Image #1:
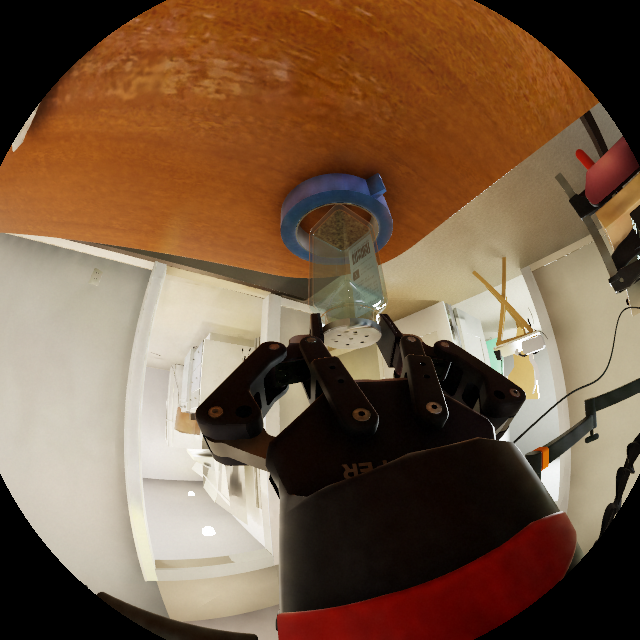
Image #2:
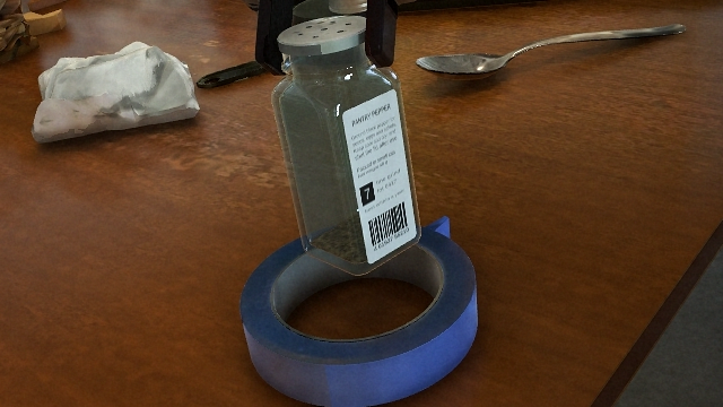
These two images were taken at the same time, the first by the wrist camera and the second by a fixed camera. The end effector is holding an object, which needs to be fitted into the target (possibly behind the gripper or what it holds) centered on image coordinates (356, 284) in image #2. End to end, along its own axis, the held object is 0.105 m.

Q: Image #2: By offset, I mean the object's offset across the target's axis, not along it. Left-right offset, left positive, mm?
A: -6 mm
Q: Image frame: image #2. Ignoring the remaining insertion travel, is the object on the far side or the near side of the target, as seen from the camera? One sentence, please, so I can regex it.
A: It is on the far side.
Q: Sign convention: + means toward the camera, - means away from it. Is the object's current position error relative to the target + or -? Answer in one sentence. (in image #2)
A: The error is -.
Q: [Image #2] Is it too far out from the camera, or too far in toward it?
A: Too far out from the camera, 16 mm.
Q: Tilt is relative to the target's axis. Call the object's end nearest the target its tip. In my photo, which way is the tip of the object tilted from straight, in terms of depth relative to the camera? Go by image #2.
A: Toward the camera
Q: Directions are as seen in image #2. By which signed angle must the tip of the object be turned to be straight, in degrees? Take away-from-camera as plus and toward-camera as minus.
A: +5°
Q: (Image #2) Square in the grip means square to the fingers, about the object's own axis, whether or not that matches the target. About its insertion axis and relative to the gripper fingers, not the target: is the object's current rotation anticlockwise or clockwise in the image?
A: clockwise
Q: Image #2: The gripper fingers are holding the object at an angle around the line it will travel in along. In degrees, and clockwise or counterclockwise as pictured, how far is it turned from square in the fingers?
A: 33 degrees, clockwise
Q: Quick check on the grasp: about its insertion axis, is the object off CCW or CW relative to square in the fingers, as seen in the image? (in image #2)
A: CW
